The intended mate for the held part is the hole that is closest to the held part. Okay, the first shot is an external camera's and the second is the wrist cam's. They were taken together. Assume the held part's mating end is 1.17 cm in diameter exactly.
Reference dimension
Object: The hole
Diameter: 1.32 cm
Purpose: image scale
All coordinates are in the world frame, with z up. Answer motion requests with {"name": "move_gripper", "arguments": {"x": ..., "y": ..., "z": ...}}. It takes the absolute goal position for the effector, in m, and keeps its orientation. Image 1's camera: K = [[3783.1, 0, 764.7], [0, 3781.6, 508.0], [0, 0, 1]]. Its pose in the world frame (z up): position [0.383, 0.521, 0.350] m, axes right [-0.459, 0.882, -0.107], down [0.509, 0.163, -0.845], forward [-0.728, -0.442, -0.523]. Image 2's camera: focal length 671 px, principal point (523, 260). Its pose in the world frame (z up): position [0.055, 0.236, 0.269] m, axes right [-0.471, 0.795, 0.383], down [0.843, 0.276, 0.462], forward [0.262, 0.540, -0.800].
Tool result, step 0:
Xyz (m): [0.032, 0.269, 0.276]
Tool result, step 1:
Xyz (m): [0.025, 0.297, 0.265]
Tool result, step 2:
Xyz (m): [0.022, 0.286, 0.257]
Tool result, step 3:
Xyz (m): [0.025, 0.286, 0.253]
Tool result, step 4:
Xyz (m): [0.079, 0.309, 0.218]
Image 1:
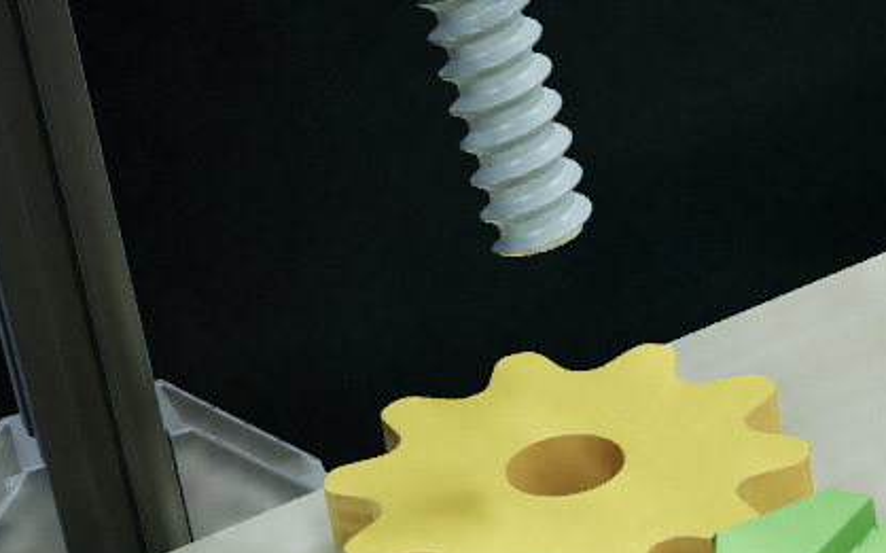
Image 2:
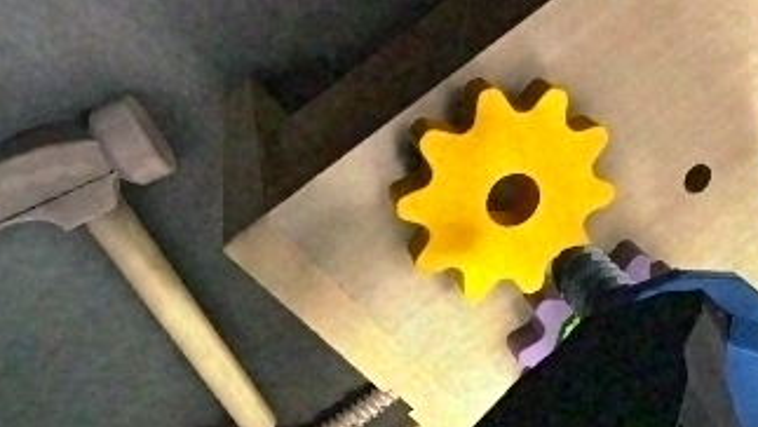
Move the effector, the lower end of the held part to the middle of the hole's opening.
{"name": "move_gripper", "arguments": {"x": 0.077, "y": 0.306, "z": 0.189}}
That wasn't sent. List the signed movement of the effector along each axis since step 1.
[0.054, 0.012, -0.047]
